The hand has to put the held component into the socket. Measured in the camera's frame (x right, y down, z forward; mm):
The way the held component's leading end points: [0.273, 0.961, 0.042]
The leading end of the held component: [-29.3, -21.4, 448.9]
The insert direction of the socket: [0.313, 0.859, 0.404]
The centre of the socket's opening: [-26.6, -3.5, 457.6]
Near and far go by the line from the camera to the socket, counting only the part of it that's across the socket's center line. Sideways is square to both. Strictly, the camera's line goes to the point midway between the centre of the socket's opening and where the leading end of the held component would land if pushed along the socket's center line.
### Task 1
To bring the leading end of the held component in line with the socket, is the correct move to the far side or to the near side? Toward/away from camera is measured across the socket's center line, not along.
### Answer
Far side
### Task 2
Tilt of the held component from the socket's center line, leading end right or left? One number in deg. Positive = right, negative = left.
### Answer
-5.2
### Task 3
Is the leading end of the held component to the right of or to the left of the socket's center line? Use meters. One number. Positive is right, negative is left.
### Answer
+0.0036
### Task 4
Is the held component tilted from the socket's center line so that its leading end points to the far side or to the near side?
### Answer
Near side
